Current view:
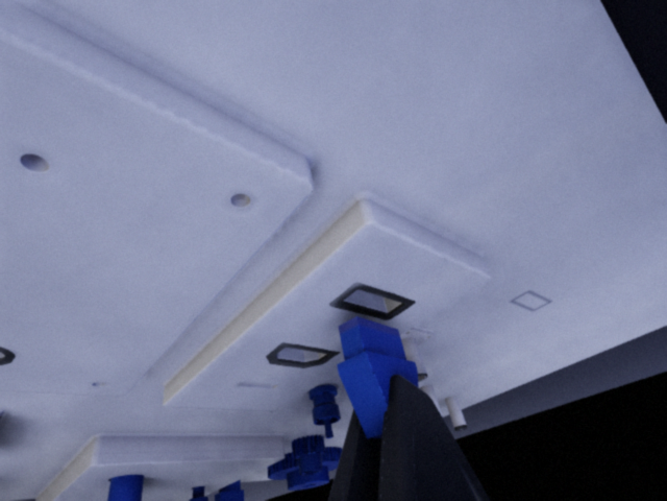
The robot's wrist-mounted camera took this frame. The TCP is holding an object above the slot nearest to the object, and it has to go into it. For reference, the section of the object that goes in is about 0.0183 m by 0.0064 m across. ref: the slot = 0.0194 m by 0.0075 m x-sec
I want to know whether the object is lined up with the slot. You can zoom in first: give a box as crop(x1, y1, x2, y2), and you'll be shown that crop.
crop(270, 270, 430, 430)
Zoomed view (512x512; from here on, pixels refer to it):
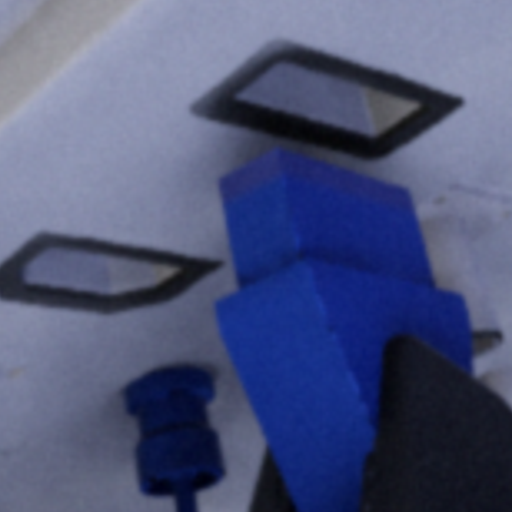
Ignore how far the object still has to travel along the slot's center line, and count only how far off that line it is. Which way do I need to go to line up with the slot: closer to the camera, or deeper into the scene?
Deeper into the scene.
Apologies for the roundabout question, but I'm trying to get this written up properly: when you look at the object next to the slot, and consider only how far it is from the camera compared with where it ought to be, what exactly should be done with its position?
Move it farther from the camera
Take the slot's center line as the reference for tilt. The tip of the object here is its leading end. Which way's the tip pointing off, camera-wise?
Toward the camera.
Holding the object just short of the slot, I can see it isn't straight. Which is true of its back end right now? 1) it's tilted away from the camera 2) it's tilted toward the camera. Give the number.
1
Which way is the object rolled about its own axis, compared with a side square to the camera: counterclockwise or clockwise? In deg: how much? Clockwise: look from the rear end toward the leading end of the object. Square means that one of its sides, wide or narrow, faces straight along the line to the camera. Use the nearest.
34° counterclockwise
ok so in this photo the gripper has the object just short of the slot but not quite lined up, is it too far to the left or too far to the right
too far to the left
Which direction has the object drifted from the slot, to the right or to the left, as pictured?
It has drifted to the left.
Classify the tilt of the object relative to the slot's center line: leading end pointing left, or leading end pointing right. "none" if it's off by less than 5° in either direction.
none
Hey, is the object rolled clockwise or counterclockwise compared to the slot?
clockwise
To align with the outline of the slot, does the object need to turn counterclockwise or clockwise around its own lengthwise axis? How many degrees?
7° counterclockwise
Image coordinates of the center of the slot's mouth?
(332, 106)
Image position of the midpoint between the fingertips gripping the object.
(404, 392)
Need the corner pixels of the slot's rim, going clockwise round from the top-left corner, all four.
(223, 103), (281, 59), (434, 108), (376, 146)
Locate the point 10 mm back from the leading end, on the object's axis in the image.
(345, 302)
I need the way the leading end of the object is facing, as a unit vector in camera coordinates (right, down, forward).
[-0.17, -0.81, 0.56]
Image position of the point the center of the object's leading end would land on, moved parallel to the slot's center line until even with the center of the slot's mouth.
(297, 104)
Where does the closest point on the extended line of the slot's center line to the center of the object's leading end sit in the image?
(354, 185)
